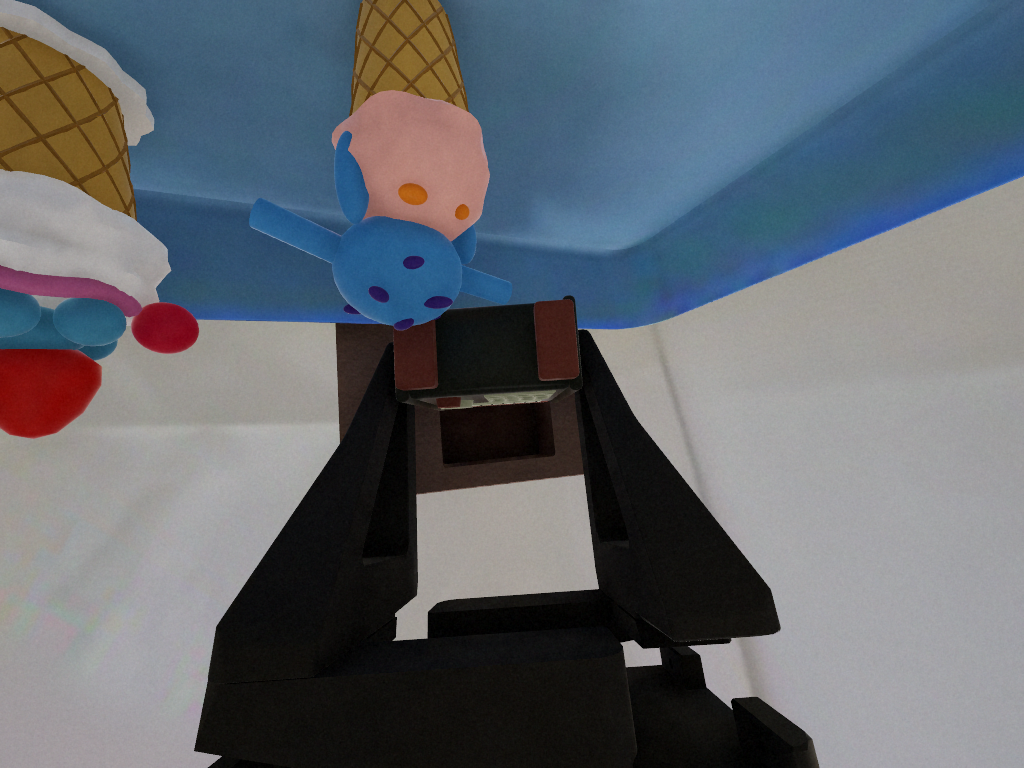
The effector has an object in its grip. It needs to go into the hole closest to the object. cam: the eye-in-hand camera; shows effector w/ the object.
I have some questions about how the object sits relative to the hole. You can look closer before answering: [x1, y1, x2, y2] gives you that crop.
[360, 280, 630, 550]
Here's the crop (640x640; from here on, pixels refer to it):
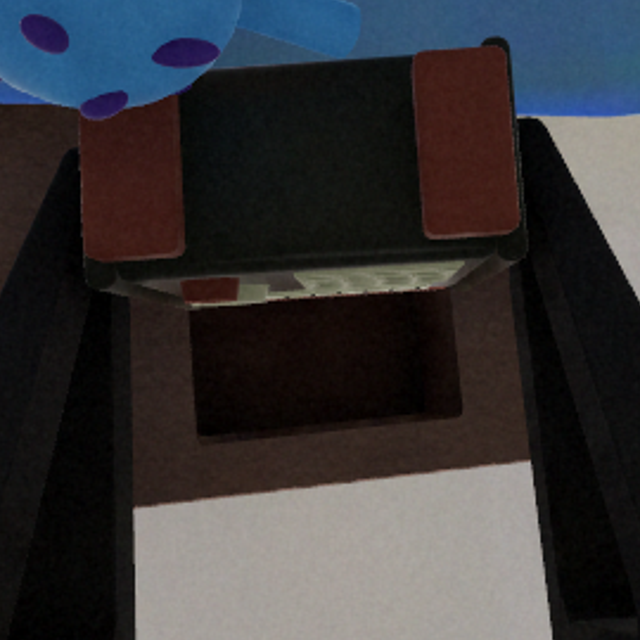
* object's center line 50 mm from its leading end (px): (304, 174)
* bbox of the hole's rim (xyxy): [186, 274, 463, 446]
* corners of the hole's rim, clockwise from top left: (186, 294), (448, 274), (463, 417), (197, 446)
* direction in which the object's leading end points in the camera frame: [0.01, 0.11, 0.99]
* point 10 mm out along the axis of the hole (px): (335, 355)
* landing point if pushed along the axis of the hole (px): (309, 246)

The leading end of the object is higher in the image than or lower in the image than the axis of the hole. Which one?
higher

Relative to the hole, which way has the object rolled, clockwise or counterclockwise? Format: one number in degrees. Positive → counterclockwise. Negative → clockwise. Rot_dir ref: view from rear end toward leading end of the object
-1

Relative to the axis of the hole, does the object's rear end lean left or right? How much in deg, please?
left, 11 degrees

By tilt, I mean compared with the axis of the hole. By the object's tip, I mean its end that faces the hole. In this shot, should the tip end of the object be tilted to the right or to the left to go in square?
It should be tilted to the left.

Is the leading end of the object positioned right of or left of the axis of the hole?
left

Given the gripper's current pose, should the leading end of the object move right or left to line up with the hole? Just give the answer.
right

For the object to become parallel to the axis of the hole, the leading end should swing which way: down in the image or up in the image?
down

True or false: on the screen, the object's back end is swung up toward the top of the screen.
False
